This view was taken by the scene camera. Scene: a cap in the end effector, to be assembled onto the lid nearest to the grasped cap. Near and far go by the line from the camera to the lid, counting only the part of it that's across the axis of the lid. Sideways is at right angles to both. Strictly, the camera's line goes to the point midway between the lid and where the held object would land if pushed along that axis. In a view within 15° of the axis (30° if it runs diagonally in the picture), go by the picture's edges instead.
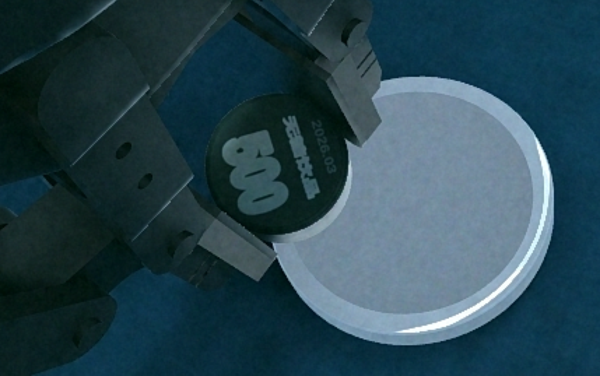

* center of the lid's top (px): [408, 194]
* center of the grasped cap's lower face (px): [284, 175]
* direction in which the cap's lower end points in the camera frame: [-0.01, 0.26, 0.97]
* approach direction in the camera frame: [0.13, 0.53, 0.83]
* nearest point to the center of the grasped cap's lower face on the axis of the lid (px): [404, 181]
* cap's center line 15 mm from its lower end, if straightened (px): [266, 140]
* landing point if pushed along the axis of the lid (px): [291, 188]
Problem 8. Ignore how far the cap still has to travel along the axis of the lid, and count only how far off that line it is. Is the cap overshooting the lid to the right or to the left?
left
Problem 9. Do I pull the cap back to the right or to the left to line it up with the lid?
right
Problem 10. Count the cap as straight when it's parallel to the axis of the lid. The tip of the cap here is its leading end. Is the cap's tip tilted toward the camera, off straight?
No.
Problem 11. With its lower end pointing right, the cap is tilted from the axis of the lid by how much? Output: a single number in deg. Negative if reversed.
-1
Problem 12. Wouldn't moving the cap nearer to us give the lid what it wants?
Yes
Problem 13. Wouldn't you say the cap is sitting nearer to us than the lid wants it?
No
